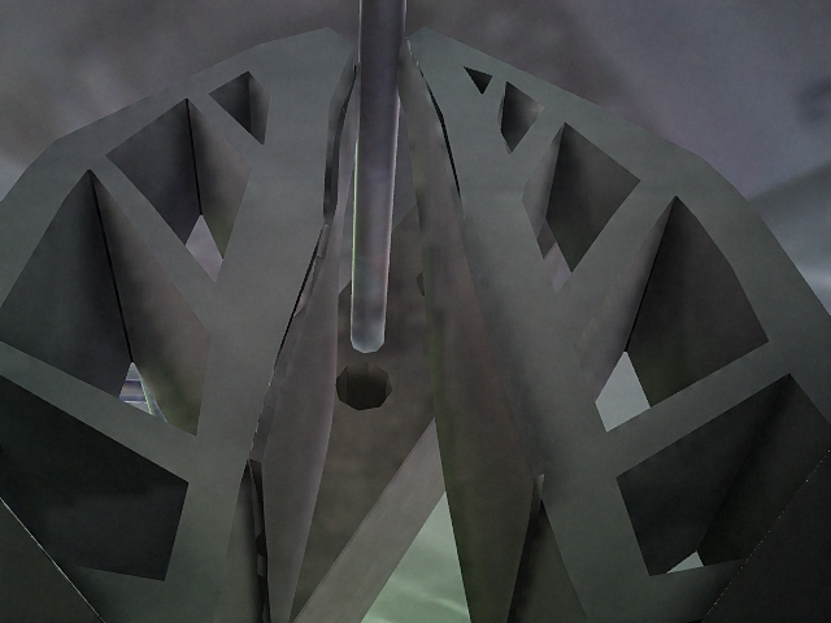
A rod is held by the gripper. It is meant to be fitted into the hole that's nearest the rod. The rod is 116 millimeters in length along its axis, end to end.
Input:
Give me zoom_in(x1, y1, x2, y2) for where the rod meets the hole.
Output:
zoom_in(210, 120, 560, 470)
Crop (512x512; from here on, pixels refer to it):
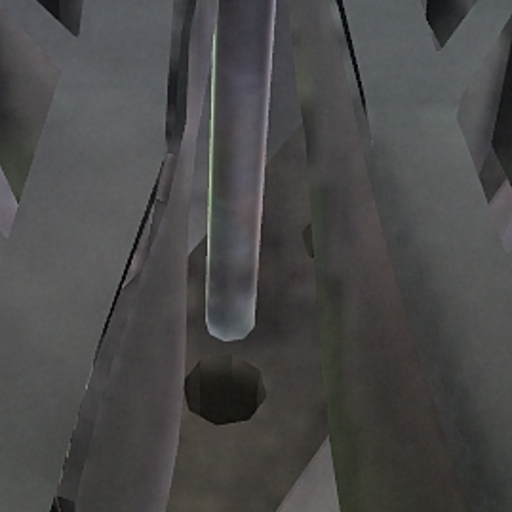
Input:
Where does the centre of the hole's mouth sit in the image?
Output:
(224, 389)
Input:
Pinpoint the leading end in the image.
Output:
(229, 323)
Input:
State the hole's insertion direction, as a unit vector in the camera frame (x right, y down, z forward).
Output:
[-0.07, 0.60, 0.80]
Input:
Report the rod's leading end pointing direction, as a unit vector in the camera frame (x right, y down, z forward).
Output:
[-0.07, 0.69, 0.72]
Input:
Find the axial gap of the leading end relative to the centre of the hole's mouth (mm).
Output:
1.3 mm
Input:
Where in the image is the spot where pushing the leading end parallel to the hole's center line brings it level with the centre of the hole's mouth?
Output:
(229, 330)
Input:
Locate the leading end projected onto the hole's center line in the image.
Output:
(224, 382)
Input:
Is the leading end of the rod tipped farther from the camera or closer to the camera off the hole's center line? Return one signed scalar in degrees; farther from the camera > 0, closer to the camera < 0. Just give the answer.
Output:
-7
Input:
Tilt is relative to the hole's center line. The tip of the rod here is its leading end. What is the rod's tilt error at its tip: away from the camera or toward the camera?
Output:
The tip is off by 7° toward the camera.
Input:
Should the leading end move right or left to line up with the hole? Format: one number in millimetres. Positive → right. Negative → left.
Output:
-0.2
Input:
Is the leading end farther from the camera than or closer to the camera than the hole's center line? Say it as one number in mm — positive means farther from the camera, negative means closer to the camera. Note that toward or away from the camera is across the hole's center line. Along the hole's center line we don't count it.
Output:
6.8
